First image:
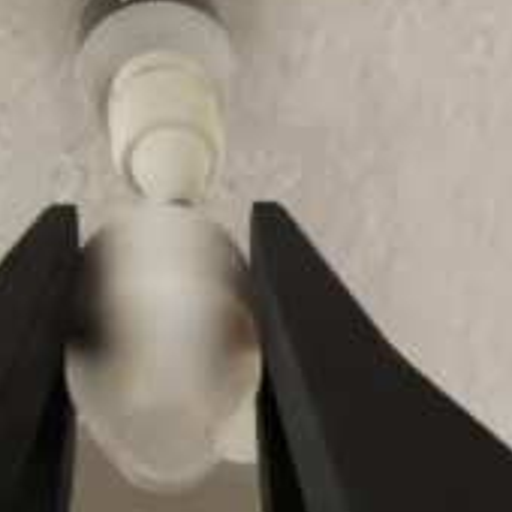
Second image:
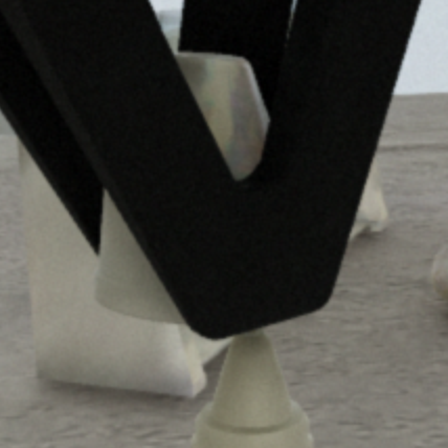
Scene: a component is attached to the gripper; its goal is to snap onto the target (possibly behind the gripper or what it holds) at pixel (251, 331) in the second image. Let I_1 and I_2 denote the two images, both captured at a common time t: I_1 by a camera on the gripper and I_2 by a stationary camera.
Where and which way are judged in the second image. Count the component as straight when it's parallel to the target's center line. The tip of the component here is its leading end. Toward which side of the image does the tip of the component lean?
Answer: Left
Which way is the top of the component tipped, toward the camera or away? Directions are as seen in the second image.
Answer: away
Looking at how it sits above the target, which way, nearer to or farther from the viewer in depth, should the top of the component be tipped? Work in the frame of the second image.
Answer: Toward the viewer
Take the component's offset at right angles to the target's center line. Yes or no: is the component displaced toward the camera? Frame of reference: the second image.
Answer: Yes
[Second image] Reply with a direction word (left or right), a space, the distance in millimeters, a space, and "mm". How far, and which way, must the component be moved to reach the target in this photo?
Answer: right 7.3 mm
